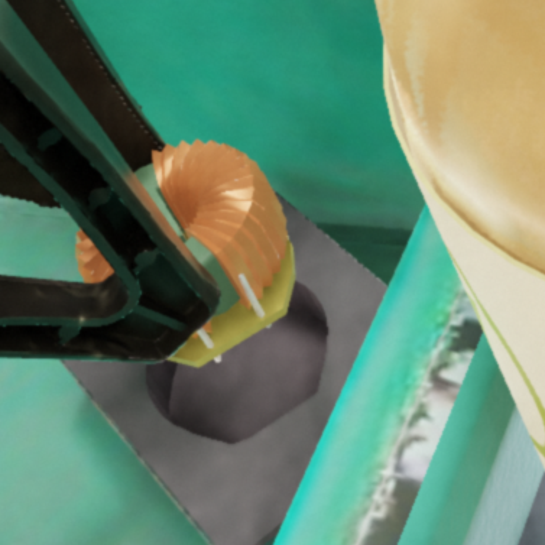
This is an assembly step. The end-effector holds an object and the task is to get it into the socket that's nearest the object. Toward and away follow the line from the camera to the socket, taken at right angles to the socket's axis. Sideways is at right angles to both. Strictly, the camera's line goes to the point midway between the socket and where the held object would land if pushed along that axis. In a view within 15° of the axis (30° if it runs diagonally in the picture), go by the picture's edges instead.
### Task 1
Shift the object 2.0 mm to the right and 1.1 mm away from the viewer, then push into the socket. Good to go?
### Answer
Not yet. That move goes the wrong way. Move the object 2.0 mm to the left and 1.1 mm away from the viewer. Then slide it straight in.
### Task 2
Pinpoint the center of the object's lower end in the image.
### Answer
(203, 275)
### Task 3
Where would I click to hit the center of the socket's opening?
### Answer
(235, 350)
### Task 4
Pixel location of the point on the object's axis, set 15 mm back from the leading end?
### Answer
(163, 210)
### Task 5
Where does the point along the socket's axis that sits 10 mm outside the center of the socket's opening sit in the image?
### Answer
(211, 312)
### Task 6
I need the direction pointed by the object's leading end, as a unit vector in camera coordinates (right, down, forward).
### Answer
[0.38, 0.64, 0.66]
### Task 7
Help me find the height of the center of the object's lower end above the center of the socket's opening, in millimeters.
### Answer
18.5 mm
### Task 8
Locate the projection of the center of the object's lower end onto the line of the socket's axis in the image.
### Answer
(189, 277)
